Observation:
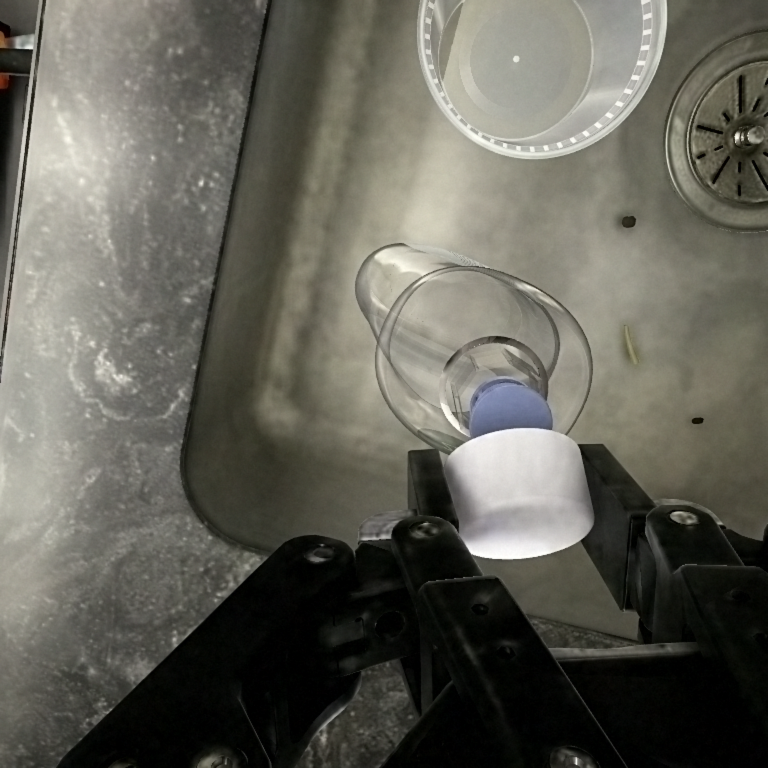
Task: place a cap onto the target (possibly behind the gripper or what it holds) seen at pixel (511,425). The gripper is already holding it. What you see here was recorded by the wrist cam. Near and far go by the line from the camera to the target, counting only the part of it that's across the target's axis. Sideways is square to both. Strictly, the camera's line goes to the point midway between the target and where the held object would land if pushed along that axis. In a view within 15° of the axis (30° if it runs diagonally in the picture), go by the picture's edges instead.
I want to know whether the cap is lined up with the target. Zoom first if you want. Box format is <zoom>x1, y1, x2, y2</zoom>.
<zoom>360, 360, 580, 580</zoom>
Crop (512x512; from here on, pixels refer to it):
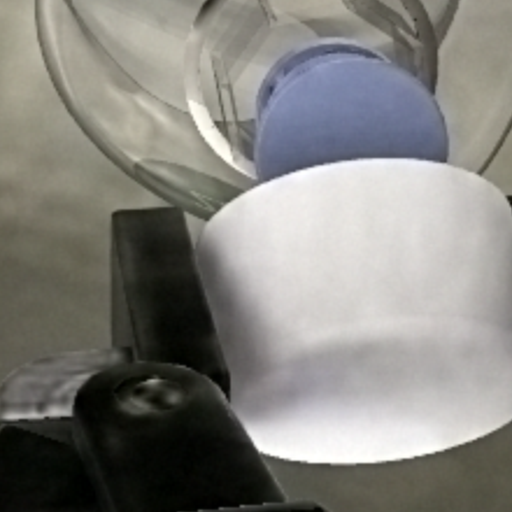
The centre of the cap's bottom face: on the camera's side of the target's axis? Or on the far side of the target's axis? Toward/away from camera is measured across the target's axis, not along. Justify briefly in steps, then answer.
Leading end at (351, 240), target at (352, 152)
Gap along the axis ≈ 10.4 mm
Pushed straight on, it lands at (336, 205)
Its miss has a component of 42.1 px away from the camera
Scale that way ≈ 8.86 px/mm
Offset = 42.1 / 8.86 = 4.8 mm
Answer: Far side
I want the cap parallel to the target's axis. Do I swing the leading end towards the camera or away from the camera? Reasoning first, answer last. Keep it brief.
If it were straight, the cap would be seen about 23° from end-on
It's seen about 62° from end-on
Its tail end leans 62 - 23 = 39° away from the camera, so its leading end points towards the camera
Answer: Away
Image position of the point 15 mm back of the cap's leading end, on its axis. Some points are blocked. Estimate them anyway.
(375, 378)
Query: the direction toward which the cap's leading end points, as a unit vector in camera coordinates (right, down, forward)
[-0.05, -0.81, 0.58]
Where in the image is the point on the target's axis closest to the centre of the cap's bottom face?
(368, 185)
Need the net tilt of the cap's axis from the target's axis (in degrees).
40°
